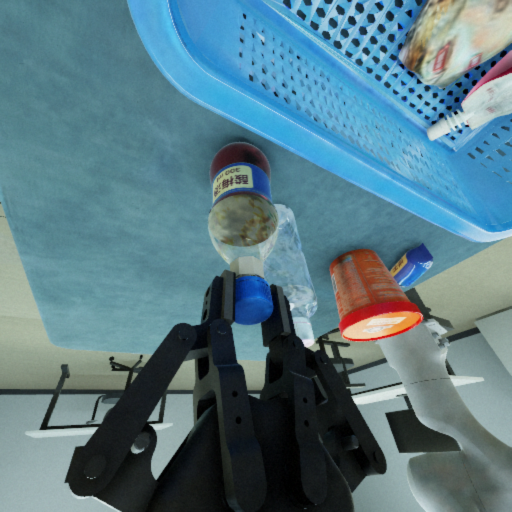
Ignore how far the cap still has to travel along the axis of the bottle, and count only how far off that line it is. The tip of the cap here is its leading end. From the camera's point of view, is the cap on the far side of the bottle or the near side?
The far side
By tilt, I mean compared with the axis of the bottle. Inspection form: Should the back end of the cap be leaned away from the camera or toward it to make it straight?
The back end should be leaned 11.1° away from the camera.
